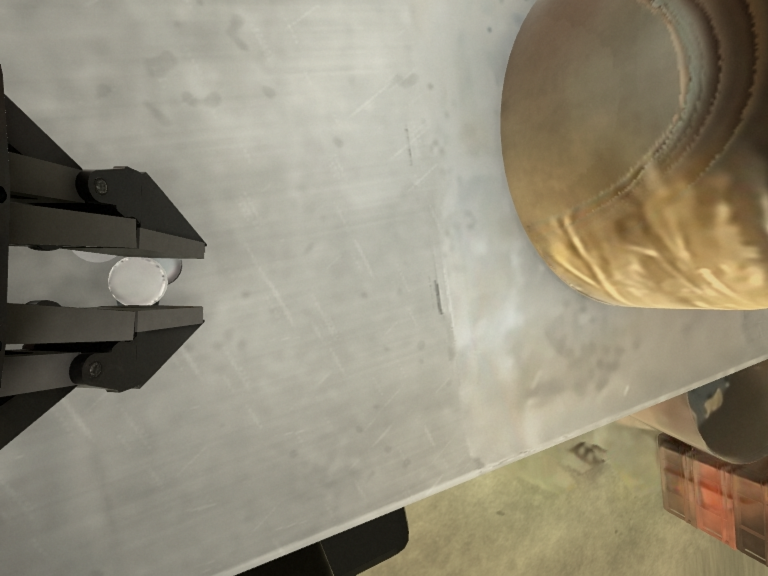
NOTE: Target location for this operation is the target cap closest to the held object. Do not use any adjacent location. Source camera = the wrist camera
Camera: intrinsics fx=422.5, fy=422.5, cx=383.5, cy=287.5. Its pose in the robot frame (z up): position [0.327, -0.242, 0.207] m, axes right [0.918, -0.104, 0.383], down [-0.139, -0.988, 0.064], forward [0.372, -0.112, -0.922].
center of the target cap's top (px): (157, 264)
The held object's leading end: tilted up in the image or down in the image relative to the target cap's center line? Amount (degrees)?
Hard to tell from this view: somewhere between 5 degrees up and 31 degrees down. I'd look again from closer, or from another side.
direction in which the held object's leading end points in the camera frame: [-0.31, -0.04, 0.95]
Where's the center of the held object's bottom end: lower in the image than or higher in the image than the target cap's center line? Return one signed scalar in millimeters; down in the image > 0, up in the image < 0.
+6.1
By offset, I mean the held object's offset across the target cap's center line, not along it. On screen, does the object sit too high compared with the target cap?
No
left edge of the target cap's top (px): (130, 264)
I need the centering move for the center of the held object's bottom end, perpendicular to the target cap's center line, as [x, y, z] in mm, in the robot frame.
[4.5, 5.7, 0.0]
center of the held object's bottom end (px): (139, 281)
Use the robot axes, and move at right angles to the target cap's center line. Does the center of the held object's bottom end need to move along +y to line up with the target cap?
yes
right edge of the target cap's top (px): (182, 264)
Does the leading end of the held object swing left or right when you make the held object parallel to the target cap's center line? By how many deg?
Can't tell exactly from this view: probably between 31 degrees left and 1 degree right. A closer look or another angle would help.
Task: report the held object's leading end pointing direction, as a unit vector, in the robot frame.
[0.08, -0.03, -1.00]
